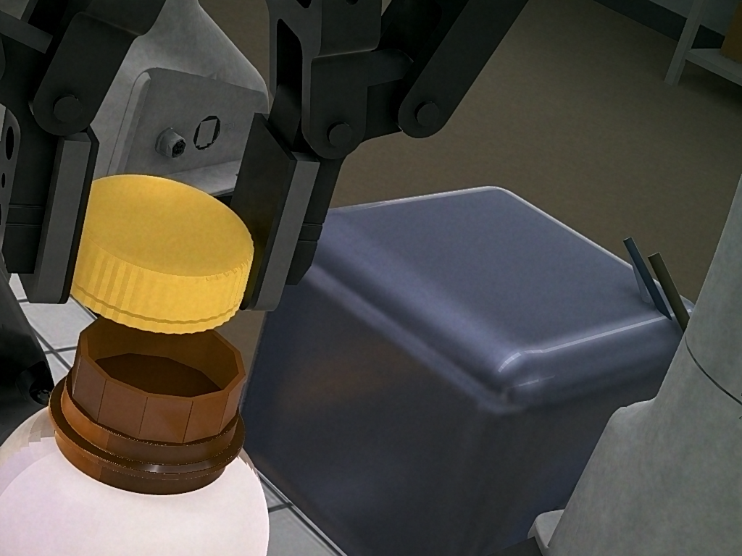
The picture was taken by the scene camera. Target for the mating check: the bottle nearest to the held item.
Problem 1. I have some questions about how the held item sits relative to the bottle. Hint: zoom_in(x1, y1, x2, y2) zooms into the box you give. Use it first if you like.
zoom_in(0, 160, 330, 490)
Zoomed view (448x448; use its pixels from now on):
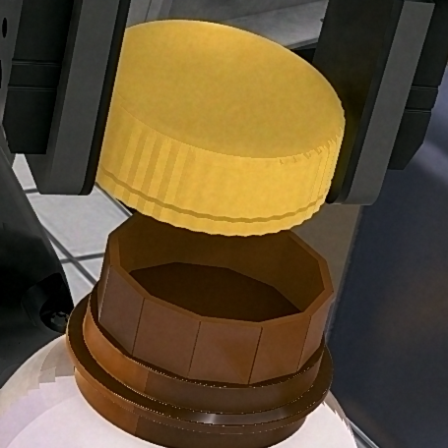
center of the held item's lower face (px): (201, 158)
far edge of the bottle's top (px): (232, 209)
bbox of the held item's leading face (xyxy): [71, 85, 328, 237]
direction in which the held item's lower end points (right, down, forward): [-0.31, 0.81, 0.50]
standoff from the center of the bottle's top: 9 mm
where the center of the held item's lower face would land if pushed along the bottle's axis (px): (190, 207)
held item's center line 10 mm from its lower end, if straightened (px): (214, 100)
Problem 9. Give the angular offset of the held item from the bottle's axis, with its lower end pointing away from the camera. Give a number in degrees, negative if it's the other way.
5
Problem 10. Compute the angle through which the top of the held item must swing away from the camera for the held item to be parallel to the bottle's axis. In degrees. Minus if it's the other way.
5
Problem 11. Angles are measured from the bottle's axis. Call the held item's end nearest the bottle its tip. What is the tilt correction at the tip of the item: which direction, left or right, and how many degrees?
Right, 3°
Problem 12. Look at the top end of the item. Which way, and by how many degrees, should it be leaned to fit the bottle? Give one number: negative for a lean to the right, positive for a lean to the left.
+3°
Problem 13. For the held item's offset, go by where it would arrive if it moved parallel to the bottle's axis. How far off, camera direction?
15 mm too far from the camera.
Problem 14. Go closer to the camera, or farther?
Closer.
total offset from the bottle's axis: 16 mm
